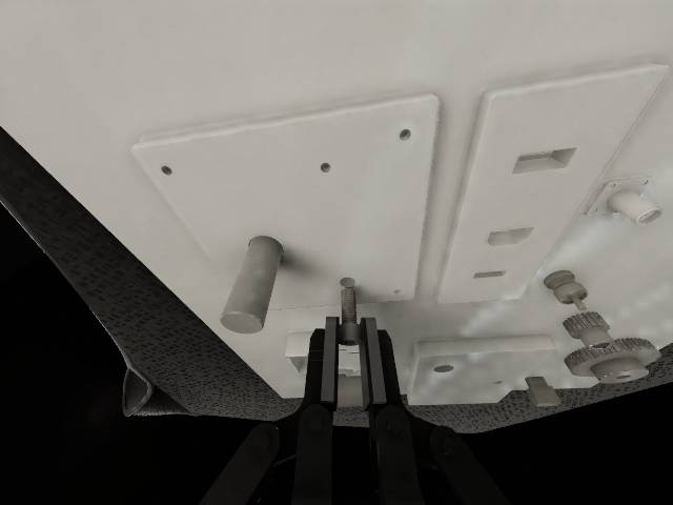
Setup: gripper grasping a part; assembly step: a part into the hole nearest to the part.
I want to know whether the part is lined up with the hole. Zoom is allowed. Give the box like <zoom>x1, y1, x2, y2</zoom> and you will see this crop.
<zoom>300, 250, 410, 360</zoom>
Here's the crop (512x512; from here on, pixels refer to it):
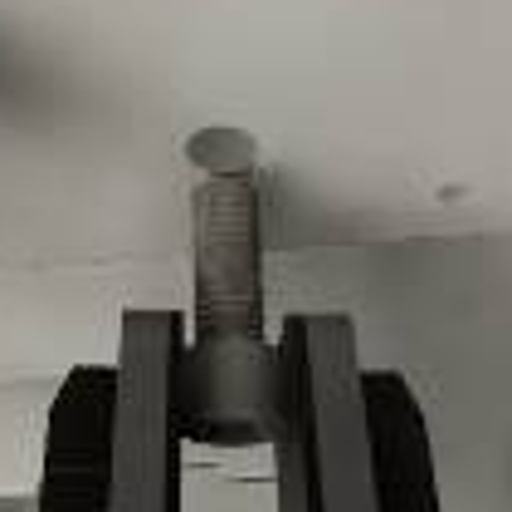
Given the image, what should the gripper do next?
Swing the part's back end 9° nearer to the camera, pivoting on its leading end. Shift the part 1.9 mm nearer to the camera. Then guide it straight in.
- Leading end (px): (224, 192)
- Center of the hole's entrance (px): (222, 150)
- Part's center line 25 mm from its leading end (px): (232, 400)
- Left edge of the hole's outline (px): (186, 151)
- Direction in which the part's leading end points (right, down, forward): [0.00, -0.80, 0.60]
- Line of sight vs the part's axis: 63°
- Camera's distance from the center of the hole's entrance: 13.9 cm
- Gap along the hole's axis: 5.1 mm
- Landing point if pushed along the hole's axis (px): (223, 159)
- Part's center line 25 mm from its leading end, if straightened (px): (230, 384)
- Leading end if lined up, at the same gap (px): (223, 183)
